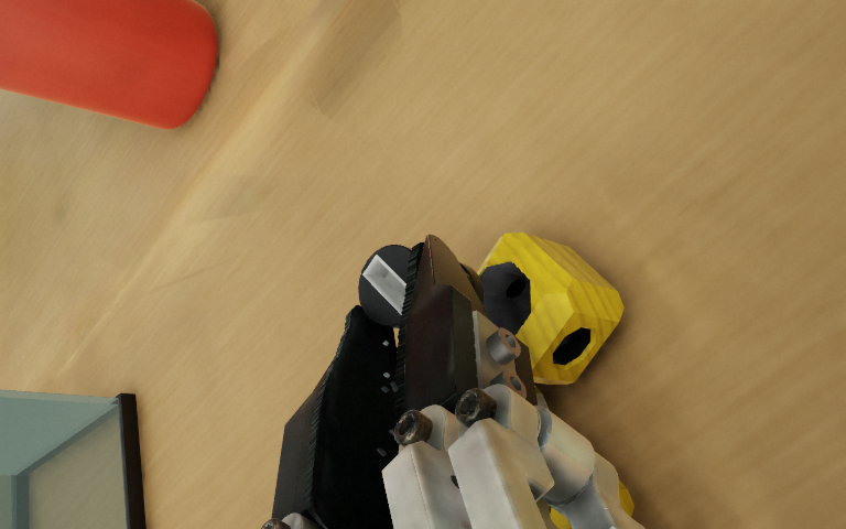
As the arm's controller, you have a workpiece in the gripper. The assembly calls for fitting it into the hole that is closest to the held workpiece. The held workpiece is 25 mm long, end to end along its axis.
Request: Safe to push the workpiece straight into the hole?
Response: Not yet. Tilt the workpiece's tail end 10° farther from the camera, pivoting on its leading end. Move the workpiece 1.6 mm up in the image and 6.2 mm closer to the camera. Then push it straight in.
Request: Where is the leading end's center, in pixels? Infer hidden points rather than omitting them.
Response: (456, 299)
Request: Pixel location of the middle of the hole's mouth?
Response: (498, 301)
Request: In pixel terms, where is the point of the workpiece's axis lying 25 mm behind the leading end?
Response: (390, 285)
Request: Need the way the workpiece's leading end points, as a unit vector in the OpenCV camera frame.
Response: [0.57, 0.15, 0.81]
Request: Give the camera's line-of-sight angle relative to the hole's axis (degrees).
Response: 40°
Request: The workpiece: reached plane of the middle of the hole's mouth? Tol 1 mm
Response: No
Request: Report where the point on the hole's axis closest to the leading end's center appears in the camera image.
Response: (477, 296)
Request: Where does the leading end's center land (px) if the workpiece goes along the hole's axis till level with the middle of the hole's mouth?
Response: (477, 304)
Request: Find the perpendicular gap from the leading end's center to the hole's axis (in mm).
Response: 6.4 mm
